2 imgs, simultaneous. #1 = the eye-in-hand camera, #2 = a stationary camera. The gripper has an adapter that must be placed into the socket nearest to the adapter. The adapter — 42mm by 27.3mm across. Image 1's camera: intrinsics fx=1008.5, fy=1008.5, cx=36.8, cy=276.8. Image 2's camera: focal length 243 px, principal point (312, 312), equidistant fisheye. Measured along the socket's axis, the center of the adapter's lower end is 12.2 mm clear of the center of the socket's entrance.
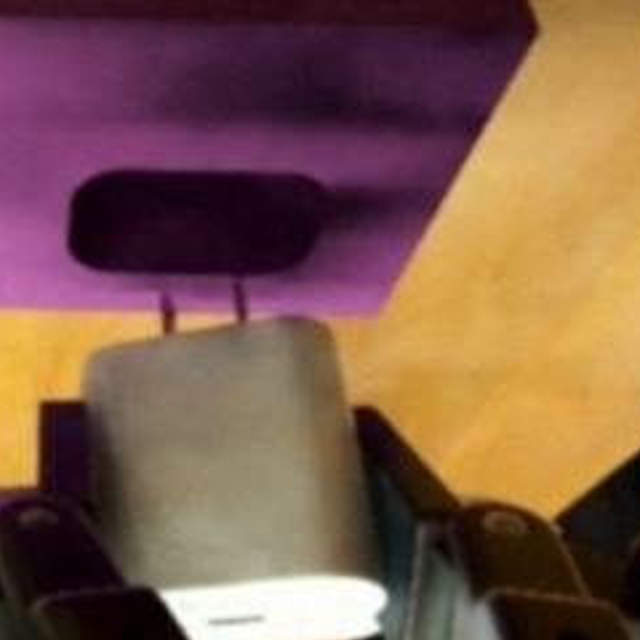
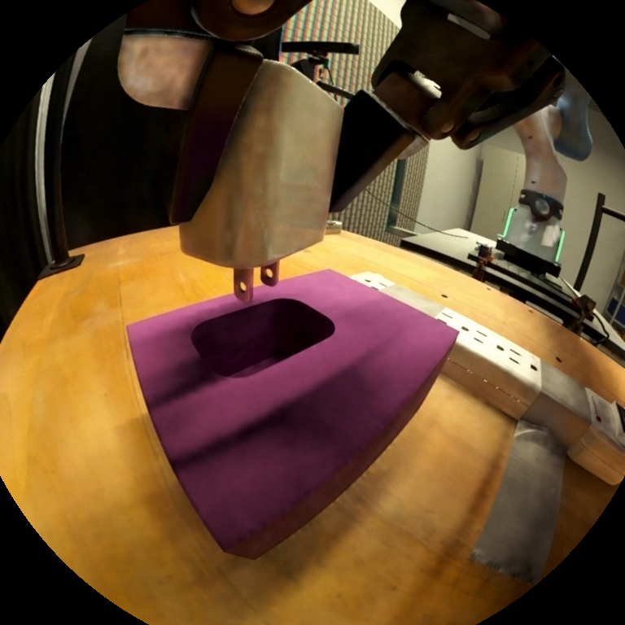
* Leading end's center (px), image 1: (202, 292)
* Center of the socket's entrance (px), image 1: (195, 226)
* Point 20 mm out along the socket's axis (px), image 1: (204, 320)
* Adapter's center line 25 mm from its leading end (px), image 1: (215, 418)
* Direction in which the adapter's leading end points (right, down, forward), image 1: [0.02, -0.81, 0.59]
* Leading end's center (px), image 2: (256, 292)
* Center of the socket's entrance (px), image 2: (264, 328)
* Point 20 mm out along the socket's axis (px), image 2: (265, 270)
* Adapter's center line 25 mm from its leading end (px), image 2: (260, 209)
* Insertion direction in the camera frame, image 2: [-0.10, 0.86, 0.50]
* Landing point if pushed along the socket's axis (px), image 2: (257, 325)
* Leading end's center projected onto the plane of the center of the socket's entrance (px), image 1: (197, 236)
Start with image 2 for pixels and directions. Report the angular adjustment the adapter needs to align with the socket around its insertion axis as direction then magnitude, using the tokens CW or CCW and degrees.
CW 20
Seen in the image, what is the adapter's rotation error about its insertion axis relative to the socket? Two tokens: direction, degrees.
anticlockwise 20
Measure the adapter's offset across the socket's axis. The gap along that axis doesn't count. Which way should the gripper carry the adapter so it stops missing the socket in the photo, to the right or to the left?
It should carry it to the right.
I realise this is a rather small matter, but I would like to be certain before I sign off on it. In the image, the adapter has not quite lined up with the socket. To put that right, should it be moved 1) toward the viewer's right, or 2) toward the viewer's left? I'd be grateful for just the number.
1
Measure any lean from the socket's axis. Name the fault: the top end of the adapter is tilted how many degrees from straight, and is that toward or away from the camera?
2 degrees toward the camera
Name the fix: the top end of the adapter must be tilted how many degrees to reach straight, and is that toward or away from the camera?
2 degrees away from the camera
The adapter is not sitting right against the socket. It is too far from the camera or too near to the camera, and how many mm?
Too far from the camera, by 2.1 mm.
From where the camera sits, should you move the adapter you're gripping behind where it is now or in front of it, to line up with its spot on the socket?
In front
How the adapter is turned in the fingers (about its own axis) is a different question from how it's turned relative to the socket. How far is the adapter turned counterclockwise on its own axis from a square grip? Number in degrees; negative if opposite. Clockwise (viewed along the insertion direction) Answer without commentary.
20
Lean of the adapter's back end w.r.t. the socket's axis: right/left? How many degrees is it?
1° right
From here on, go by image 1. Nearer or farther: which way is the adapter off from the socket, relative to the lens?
Farther
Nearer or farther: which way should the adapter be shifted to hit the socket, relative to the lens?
Nearer
